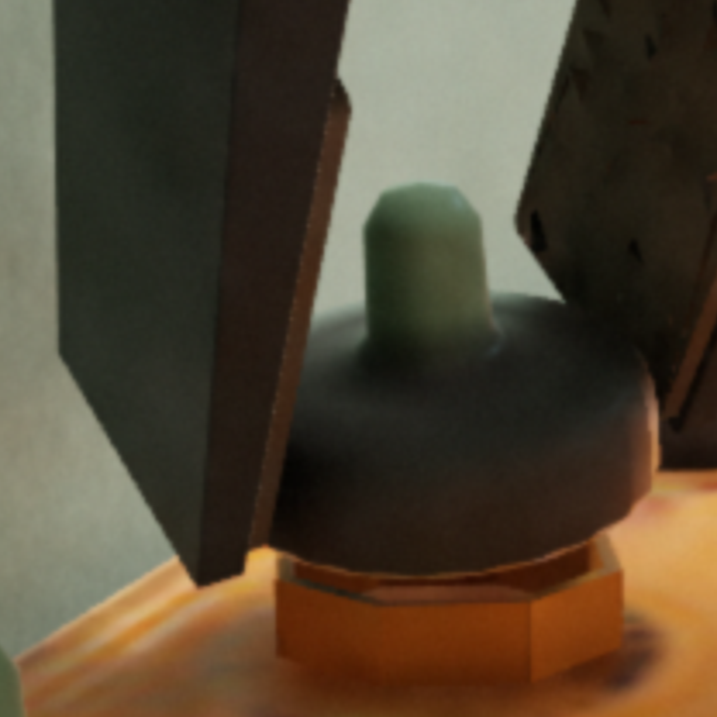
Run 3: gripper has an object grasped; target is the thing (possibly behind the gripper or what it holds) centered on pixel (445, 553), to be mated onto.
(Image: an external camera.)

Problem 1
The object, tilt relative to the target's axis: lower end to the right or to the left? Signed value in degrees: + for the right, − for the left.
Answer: 3

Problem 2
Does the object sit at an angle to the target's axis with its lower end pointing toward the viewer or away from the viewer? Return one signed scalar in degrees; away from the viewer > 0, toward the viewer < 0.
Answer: 11

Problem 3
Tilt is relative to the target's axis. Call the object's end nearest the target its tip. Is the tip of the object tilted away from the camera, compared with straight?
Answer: Yes

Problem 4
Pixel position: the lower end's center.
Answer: (440, 482)

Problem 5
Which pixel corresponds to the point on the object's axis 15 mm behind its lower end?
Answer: (428, 309)

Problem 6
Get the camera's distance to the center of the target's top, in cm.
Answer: 19.4 cm

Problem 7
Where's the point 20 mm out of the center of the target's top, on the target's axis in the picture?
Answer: (442, 312)

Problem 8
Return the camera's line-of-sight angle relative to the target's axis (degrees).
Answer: 74

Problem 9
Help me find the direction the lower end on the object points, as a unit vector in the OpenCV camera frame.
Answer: [0.07, 0.83, 0.55]

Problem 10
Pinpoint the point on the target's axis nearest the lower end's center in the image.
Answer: (444, 482)

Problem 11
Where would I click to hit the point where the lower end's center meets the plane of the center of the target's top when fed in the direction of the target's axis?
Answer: (441, 553)

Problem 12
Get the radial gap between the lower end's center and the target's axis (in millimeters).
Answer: 0

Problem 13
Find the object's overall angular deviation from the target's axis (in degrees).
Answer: 11
